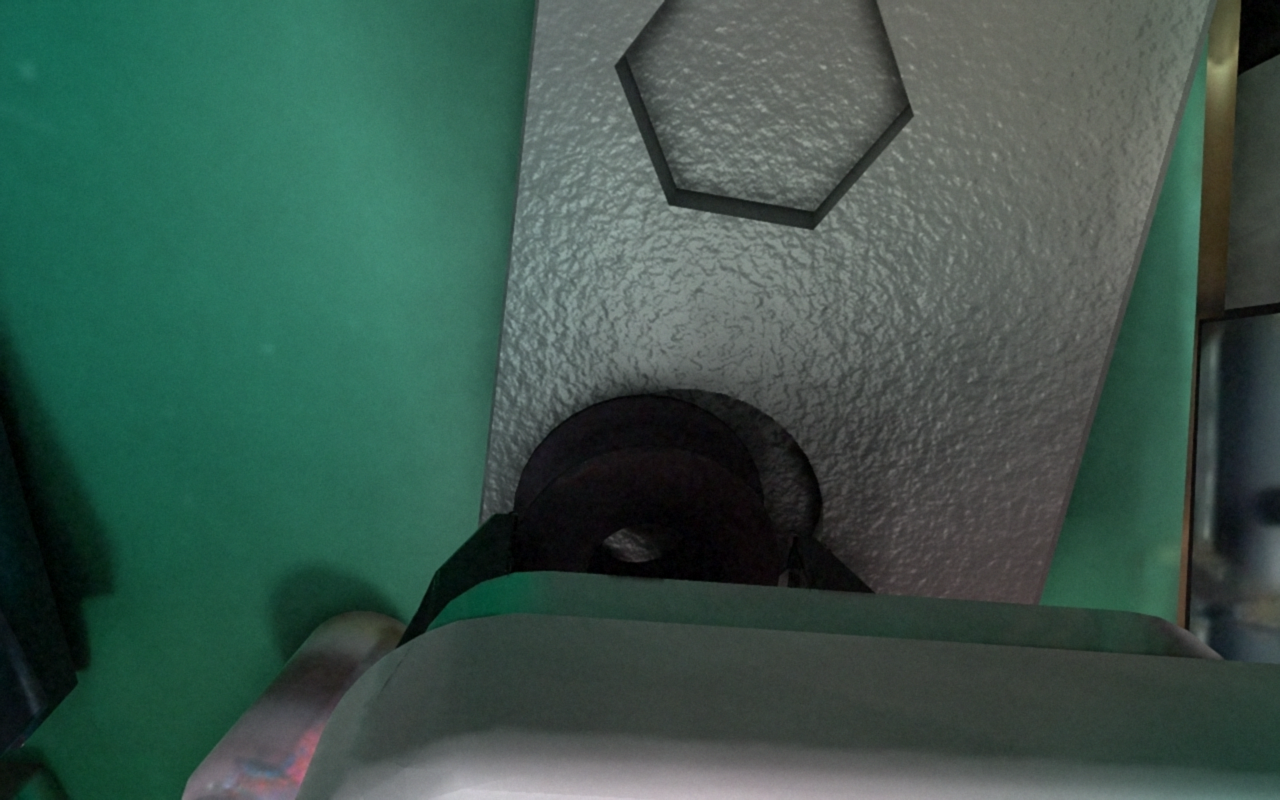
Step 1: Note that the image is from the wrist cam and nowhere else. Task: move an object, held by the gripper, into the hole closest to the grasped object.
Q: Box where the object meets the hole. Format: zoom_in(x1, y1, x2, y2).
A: zoom_in(310, 180, 910, 780)
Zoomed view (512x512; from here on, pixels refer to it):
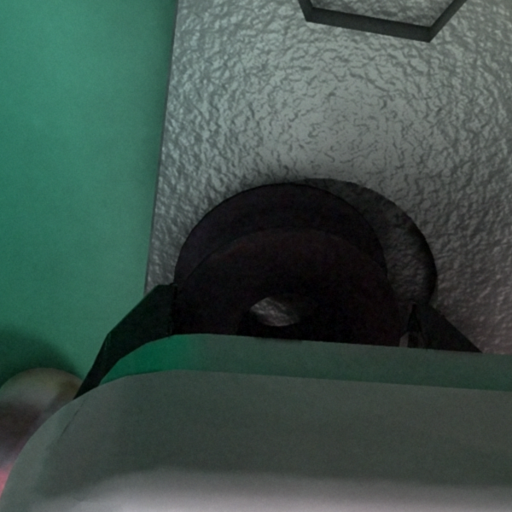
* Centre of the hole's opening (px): [322, 288]
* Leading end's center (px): [280, 284]
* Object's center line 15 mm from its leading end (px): [288, 334]
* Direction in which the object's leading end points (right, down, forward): [-0.08, -0.39, 0.92]
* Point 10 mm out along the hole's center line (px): [316, 317]
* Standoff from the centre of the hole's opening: 5.2 mm
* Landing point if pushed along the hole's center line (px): [284, 270]

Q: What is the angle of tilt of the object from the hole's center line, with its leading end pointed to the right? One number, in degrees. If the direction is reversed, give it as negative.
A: -11.9

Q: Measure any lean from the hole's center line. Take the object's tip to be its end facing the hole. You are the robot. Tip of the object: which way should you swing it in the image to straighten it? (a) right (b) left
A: a

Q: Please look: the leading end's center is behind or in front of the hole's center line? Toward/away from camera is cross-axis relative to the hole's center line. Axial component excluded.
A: In front
